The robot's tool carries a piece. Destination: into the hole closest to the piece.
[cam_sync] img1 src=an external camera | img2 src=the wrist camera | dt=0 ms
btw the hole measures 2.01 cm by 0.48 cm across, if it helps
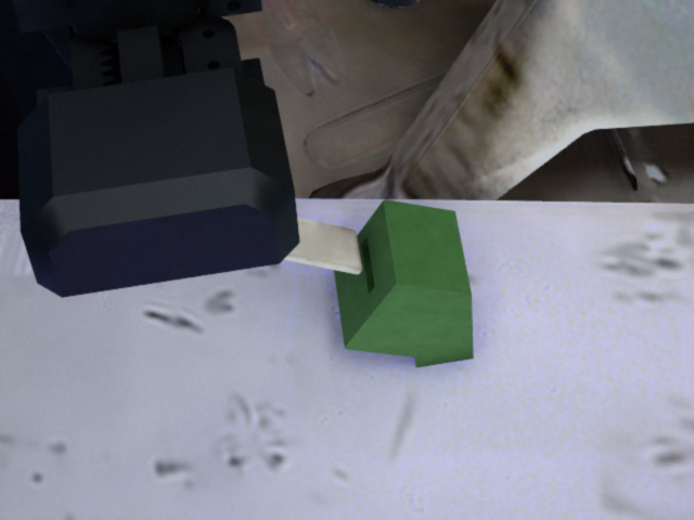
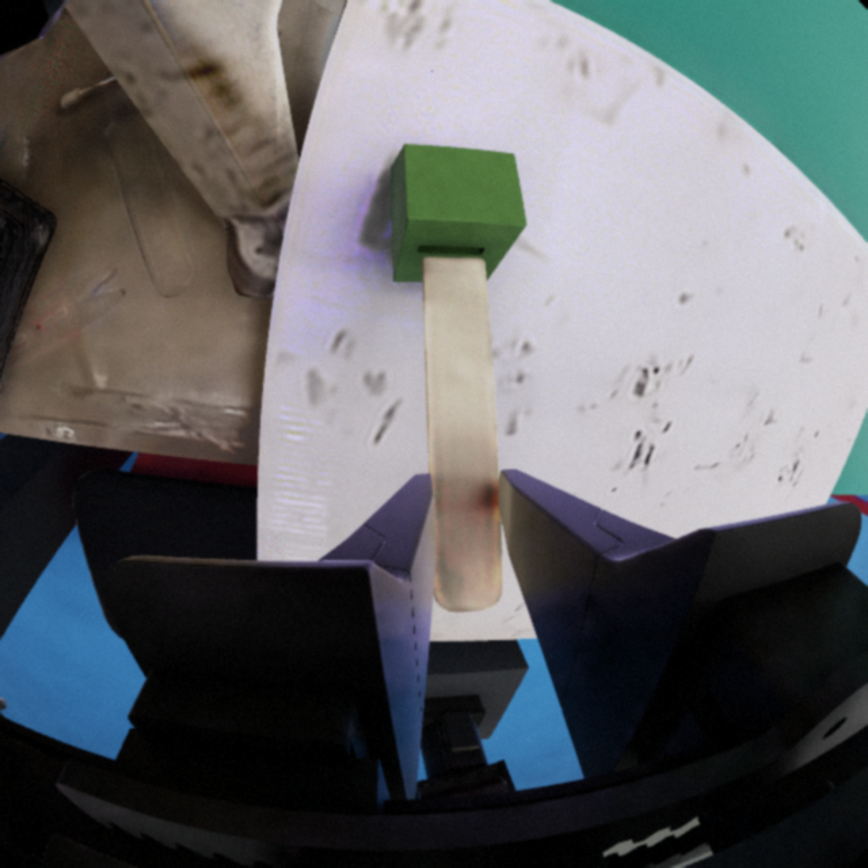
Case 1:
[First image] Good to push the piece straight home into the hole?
No. Tilt the piece's rear end 3° toward the bottom of the picture, pivoting on its leading end. Twist it 5° clockwise, as seen from its rear end. Shift the piece 4 mm toward the bottom of the picture and 4 mm away from the viewer. Then guide it straight in.
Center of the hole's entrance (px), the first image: [367, 265]
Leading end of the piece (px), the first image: [358, 252]
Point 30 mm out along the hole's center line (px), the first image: [284, 253]
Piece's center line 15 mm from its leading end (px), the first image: [317, 243]
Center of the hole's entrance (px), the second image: [451, 250]
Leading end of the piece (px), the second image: [453, 258]
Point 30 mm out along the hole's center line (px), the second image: [458, 344]
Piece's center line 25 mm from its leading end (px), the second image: [457, 339]
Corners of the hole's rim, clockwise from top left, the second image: [419, 245], [485, 248], [481, 255], [416, 252]
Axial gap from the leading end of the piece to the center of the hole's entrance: 6 mm
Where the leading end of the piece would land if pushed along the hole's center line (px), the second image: [451, 241]
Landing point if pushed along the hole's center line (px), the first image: [373, 254]
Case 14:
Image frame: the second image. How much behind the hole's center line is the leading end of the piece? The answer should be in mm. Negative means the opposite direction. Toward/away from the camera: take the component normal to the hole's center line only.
-5
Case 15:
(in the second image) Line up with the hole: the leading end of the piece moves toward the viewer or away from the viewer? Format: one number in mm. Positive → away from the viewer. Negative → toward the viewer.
+5
